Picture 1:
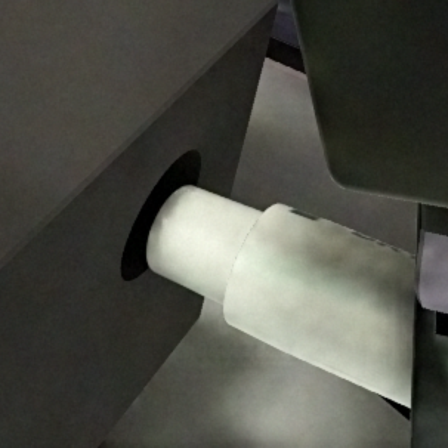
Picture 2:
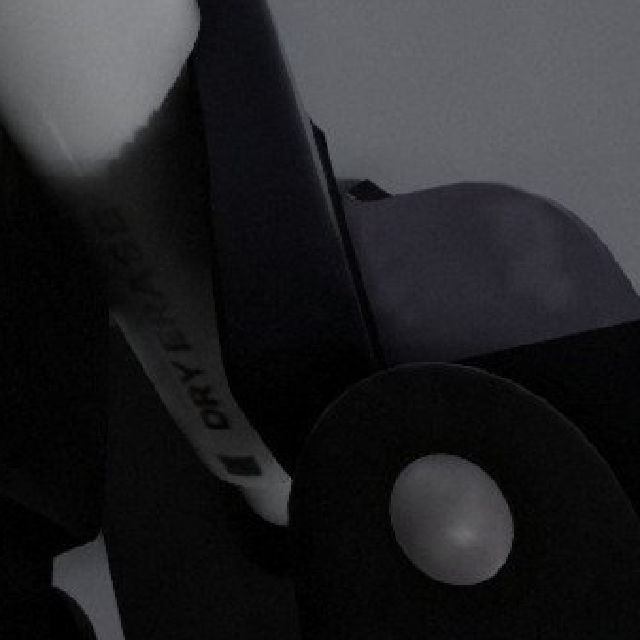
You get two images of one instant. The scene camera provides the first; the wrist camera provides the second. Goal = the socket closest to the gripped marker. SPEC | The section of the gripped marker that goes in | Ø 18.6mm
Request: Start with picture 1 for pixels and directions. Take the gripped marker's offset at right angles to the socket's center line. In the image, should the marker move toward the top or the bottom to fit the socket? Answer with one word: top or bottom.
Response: top
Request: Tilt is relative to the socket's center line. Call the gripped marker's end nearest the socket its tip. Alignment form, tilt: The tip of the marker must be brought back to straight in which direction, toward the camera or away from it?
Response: The tip must be brought back 7° toward the camera.
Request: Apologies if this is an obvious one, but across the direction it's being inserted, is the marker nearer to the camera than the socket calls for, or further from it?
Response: further
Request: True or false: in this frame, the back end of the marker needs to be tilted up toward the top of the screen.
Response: False
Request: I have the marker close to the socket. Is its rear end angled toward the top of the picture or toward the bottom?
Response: Top
